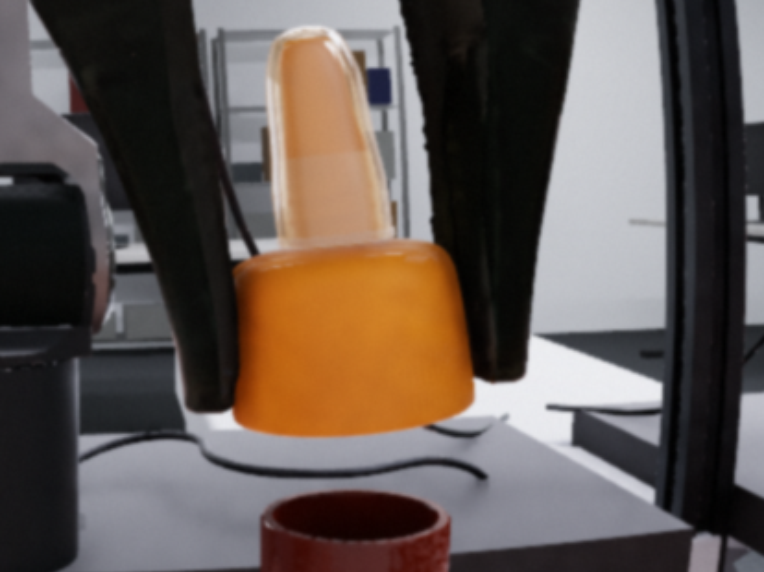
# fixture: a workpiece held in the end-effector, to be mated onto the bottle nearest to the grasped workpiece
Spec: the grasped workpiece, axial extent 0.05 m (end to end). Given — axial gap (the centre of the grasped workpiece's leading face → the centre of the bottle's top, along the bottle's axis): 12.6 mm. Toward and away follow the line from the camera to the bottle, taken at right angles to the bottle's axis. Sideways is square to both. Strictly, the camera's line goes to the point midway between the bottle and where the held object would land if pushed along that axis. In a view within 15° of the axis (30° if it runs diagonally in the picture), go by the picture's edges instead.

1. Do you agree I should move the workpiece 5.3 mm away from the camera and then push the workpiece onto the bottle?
Not yet. That move goes the wrong way. Tilt the workpiece's tail end 5° right, pivoting on its leading end. Move the workpiece 5.3 mm towards the camera. Then guide it straight on.
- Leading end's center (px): [354, 409]
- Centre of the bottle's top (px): [356, 514]
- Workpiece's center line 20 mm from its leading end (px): [341, 256]
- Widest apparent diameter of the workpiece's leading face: 243 px
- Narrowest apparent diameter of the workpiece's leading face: 50 px
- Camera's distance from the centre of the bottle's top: 14.3 cm
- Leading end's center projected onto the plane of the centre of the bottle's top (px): [351, 502]
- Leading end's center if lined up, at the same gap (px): [358, 418]
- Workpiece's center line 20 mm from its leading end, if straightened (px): [354, 255]
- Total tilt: 5°
